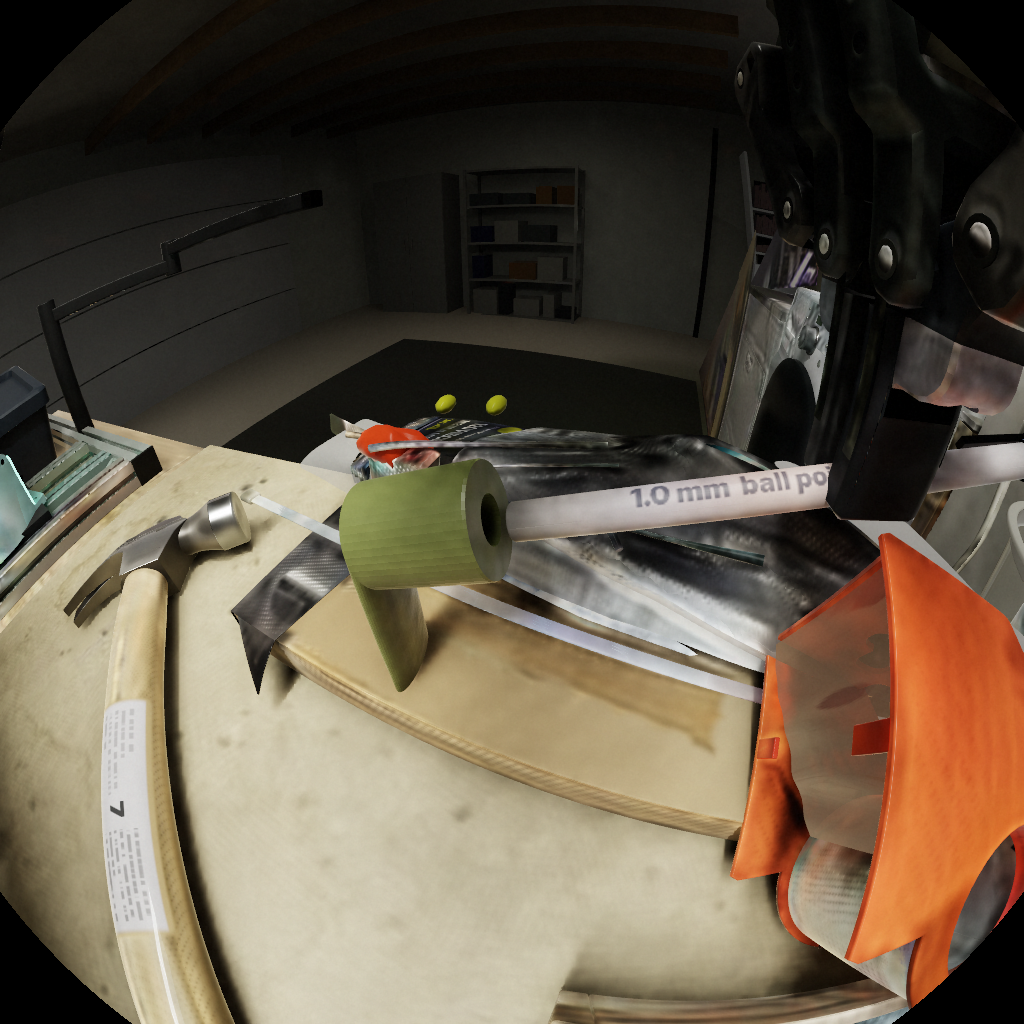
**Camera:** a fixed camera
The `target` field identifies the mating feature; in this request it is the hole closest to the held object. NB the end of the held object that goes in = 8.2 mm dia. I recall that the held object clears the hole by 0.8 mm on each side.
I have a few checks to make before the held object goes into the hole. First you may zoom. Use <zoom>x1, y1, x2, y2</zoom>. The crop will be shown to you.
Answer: <zoom>470, 430, 690, 650</zoom>
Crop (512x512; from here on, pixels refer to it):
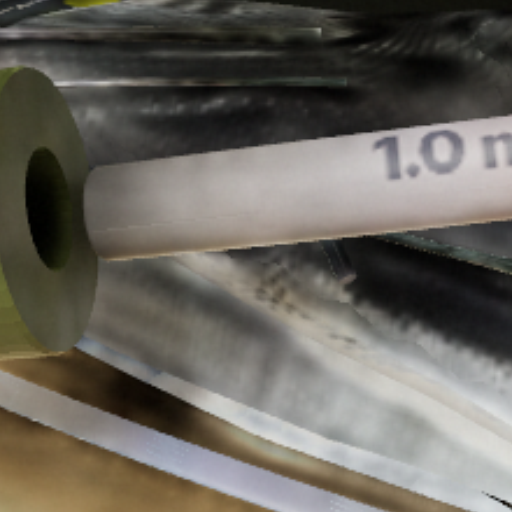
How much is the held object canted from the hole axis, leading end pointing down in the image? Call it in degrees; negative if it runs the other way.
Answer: -1
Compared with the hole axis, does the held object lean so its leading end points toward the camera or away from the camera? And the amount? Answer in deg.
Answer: 0 degrees
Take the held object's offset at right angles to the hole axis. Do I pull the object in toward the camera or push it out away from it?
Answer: Pull it in toward the camera, 9 mm.
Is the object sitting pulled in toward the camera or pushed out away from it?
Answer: Pushed out away from the camera, 9 mm.
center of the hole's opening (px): (50, 208)
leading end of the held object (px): (98, 214)
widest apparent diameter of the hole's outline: 125 px
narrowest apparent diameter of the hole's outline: 45 px
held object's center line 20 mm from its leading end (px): (329, 188)
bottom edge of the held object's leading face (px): (103, 261)
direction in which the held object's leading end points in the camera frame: [-0.94, 0.11, 0.32]
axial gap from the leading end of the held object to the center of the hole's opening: 1 mm
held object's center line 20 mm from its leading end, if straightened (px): (329, 184)
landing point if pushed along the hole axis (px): (87, 215)
